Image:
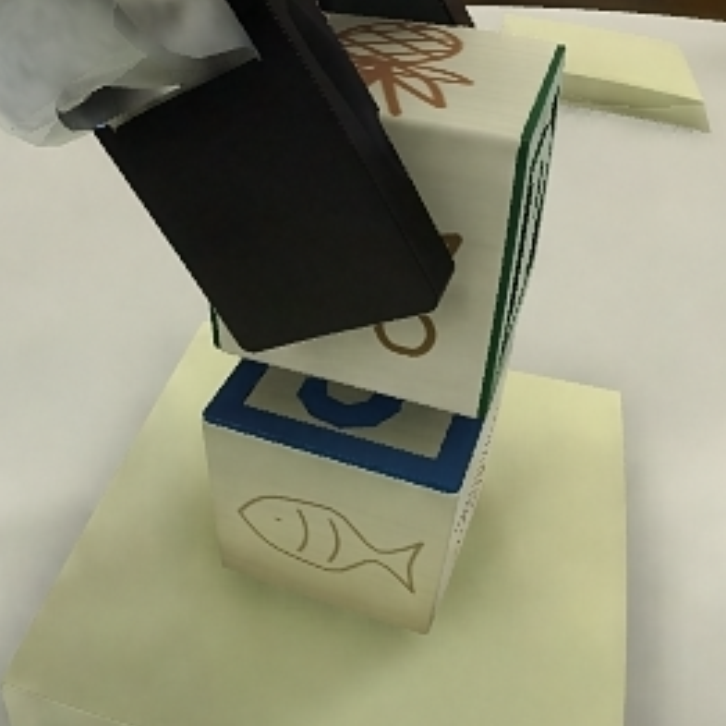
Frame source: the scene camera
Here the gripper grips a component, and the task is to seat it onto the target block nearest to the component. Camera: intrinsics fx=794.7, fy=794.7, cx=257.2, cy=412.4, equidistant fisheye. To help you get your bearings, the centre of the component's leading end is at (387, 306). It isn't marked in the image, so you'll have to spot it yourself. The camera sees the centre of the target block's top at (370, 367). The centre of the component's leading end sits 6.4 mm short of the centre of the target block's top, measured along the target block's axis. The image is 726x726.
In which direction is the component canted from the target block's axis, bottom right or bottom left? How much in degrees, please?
0 degrees

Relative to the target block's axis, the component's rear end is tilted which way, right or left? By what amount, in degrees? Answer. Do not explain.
0 degrees

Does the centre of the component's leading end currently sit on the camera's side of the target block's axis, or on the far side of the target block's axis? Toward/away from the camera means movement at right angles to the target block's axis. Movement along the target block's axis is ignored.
far side

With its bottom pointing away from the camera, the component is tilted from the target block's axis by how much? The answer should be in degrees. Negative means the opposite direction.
1
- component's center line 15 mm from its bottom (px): (393, 190)
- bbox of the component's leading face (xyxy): [213, 222, 533, 423]
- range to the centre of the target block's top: 9.3 cm
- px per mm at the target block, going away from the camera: 5.5
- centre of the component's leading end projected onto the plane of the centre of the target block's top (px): (384, 350)
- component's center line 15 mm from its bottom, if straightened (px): (393, 189)
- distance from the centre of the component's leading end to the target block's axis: 3.8 mm
